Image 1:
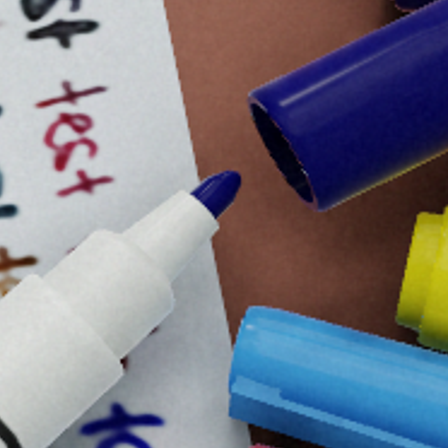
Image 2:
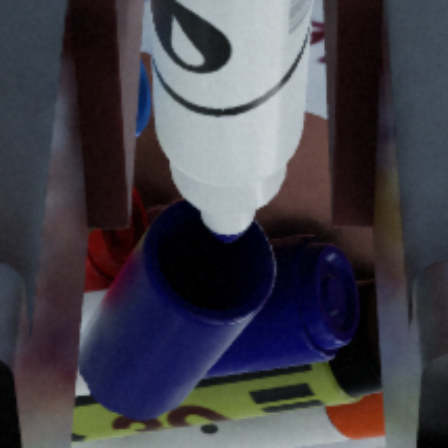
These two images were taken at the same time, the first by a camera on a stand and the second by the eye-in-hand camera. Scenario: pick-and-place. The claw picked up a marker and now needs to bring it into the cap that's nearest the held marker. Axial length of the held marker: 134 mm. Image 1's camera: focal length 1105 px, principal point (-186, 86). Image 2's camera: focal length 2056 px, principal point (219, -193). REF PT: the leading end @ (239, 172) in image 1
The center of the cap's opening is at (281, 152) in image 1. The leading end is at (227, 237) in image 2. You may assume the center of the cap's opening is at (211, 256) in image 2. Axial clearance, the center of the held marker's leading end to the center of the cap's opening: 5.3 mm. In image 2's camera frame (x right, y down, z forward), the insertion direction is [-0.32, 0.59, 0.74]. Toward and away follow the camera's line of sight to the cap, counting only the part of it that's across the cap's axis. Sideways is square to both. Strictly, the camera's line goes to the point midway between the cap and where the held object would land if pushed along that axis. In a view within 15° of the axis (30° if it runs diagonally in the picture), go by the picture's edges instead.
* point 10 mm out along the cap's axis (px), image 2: (239, 219)
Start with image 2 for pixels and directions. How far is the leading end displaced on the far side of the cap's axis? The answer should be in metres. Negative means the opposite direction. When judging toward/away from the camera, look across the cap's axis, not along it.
0.000
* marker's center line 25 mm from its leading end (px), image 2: (229, 130)
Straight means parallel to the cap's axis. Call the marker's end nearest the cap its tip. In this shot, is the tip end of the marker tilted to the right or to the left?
It's tilted to the right.
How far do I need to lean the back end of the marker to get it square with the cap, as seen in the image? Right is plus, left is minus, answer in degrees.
15.2°
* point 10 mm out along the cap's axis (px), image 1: (204, 190)
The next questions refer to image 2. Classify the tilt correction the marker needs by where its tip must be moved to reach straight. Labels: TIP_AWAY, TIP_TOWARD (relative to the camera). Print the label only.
TIP_TOWARD
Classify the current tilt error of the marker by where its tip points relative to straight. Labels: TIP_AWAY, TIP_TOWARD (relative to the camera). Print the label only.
TIP_AWAY
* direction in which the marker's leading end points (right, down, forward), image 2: [0.00, 0.62, 0.79]
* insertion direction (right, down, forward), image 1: [0.87, -0.46, -0.16]
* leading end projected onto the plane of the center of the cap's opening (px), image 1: (280, 152)
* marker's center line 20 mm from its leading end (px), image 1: (119, 283)
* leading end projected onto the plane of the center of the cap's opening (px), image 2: (212, 256)
